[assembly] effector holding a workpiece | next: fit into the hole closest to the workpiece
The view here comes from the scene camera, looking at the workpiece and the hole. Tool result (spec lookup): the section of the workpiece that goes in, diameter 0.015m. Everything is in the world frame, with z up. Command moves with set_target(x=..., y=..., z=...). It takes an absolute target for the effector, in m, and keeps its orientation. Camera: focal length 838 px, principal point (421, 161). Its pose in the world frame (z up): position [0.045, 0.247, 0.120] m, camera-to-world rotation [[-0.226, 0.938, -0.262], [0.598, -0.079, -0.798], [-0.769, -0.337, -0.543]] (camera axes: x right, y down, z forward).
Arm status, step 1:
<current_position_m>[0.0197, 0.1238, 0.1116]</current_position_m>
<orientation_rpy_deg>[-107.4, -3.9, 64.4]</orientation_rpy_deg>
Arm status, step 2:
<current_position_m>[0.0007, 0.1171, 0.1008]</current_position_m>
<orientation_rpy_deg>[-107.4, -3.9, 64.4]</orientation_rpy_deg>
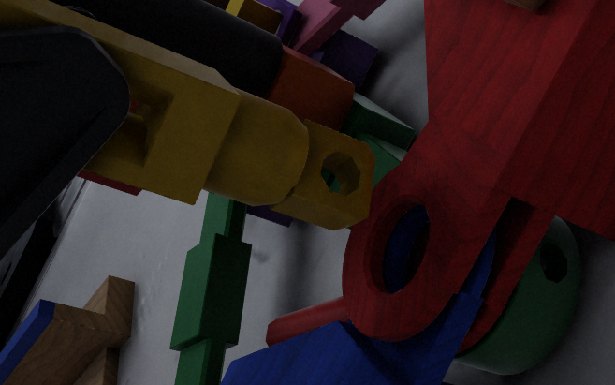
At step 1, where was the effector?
[0.0197, 0.1238, 0.1116]
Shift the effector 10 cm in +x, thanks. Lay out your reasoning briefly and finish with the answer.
Now at [0.0007, 0.1171, 0.1008]
Move by [0.1000, 0.0000, 0.0000]
x: 0.0007 + 0.1000 = 0.1007
y: 0.1171 + 0.0000 = 0.1171
z: 0.1008 + 0.0000 = 0.1008
=> set_target(x=0.1007, y=0.1171, z=0.1008)
